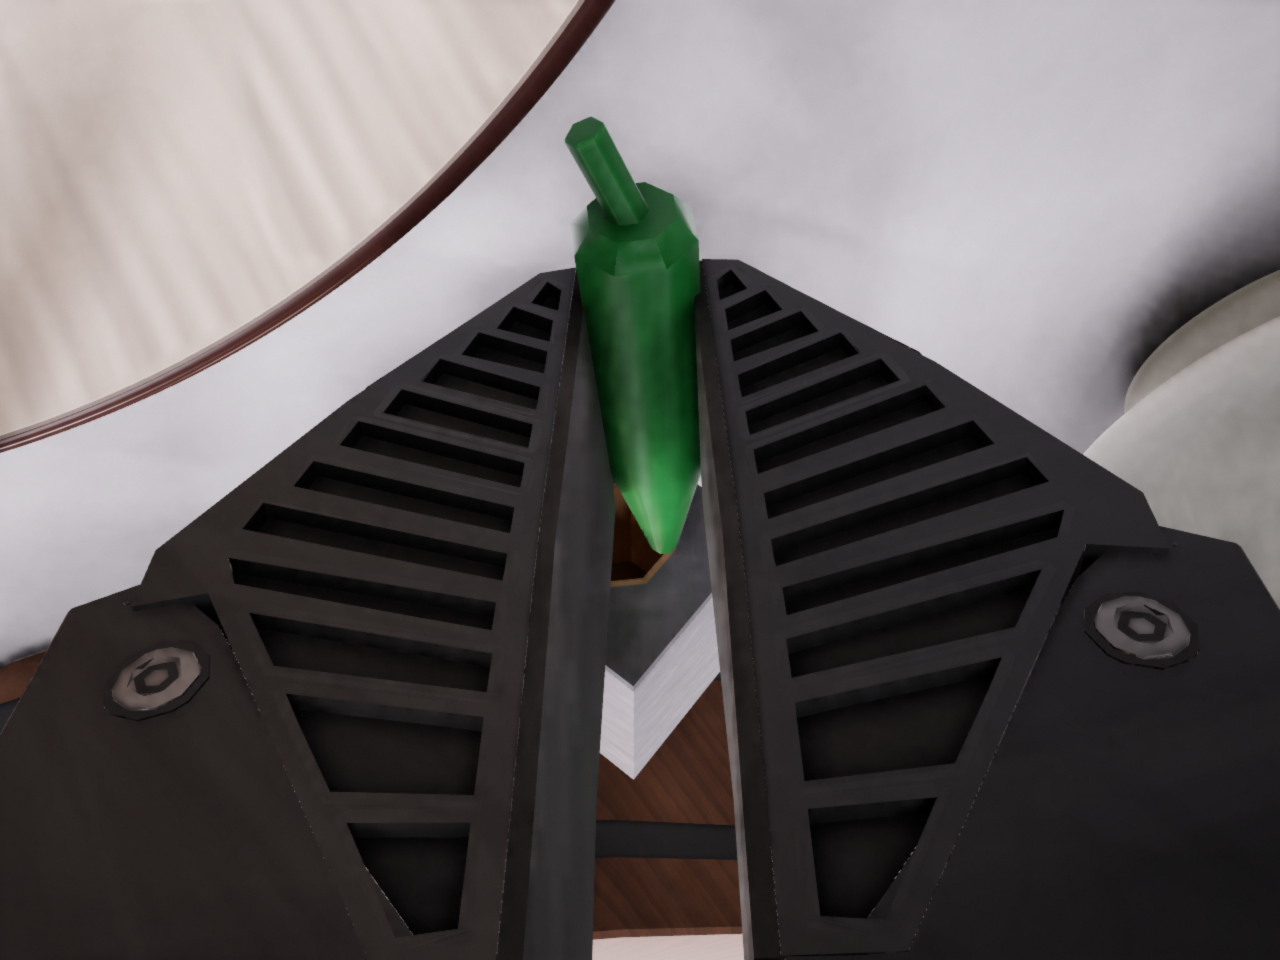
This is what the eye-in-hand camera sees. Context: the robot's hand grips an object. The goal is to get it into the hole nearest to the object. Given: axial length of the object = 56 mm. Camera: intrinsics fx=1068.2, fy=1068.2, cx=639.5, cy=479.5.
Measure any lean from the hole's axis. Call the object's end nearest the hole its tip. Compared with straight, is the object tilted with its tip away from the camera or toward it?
It's tilted with its tip toward the camera.
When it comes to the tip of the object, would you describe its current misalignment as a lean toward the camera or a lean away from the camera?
Toward
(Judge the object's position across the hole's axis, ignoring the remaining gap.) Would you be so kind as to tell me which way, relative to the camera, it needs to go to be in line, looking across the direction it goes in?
Away from the camera
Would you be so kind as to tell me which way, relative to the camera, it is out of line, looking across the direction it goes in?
Toward the camera
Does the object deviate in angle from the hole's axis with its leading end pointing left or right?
Right
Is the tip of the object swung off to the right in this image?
Yes.
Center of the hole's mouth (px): (615, 533)
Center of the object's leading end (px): (664, 544)
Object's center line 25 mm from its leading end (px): (650, 401)
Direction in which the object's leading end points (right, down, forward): [0.07, 0.60, 0.80]
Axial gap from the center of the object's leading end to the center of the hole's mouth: 4 mm
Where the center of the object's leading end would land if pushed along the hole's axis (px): (663, 559)
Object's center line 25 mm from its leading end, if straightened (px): (670, 423)
